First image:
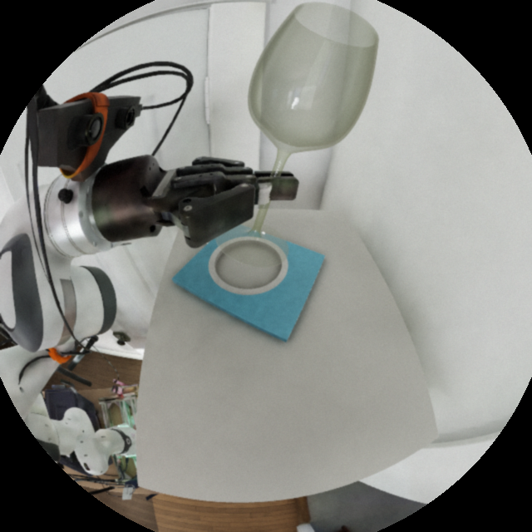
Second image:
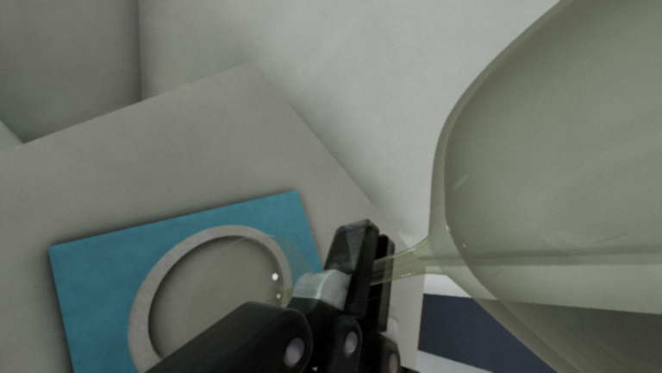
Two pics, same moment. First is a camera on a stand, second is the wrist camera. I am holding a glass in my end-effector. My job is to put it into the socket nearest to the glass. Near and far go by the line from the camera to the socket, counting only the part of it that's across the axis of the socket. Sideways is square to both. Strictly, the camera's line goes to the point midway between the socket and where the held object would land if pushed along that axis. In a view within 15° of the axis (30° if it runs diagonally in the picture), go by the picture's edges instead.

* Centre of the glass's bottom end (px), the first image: (252, 240)
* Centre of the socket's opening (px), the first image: (248, 261)
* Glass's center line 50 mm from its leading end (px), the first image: (266, 201)
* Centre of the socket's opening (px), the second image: (229, 296)
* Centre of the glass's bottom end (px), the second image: (268, 302)
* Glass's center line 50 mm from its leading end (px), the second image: (327, 285)
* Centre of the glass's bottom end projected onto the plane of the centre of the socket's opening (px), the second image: (243, 295)
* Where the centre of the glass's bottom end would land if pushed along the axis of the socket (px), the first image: (252, 266)

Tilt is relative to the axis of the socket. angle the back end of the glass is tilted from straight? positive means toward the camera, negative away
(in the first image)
-2°

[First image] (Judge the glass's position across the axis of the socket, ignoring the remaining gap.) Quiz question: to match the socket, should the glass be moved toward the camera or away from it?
Away from it

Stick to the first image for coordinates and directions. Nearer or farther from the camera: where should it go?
farther

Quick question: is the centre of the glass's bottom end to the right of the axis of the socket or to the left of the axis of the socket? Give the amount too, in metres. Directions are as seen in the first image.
Right, 0.0053 m

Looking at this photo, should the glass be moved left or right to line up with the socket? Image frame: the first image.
It should be moved left.

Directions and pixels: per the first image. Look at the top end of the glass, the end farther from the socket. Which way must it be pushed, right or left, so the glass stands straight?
Left

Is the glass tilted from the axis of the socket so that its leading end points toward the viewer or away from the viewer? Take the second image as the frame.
Toward

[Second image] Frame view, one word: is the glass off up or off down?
up

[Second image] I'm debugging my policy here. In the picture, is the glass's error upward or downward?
Upward
